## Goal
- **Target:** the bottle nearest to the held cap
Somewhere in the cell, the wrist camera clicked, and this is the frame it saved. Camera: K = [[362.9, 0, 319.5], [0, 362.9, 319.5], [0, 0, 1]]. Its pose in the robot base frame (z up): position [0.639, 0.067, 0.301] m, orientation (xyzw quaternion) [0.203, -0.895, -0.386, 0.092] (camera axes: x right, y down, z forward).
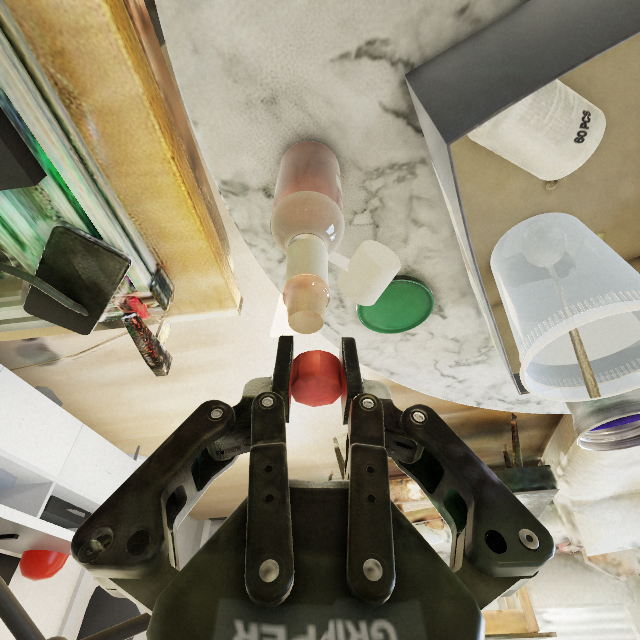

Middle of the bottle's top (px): [306, 322]
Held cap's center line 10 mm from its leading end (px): [316, 383]
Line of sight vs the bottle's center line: 47°
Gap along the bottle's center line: 22 mm
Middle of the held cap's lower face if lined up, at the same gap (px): [305, 357]
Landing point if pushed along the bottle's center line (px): [316, 332]

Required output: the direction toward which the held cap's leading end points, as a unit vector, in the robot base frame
[-0.03, 0.05, -1.00]

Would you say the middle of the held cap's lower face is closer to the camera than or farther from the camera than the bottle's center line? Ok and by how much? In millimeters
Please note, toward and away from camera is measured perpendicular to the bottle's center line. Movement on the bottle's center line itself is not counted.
8 mm farther

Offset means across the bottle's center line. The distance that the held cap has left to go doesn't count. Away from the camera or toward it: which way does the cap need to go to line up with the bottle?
toward

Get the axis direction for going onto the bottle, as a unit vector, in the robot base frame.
[0.00, 0.00, -1.00]

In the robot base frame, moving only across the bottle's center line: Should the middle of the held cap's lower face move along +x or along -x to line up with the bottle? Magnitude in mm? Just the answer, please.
8 mm +x

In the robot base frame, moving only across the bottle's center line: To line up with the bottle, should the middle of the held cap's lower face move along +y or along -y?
-y

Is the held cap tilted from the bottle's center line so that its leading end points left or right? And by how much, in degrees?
0°

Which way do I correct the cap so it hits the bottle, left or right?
left

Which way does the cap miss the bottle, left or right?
right
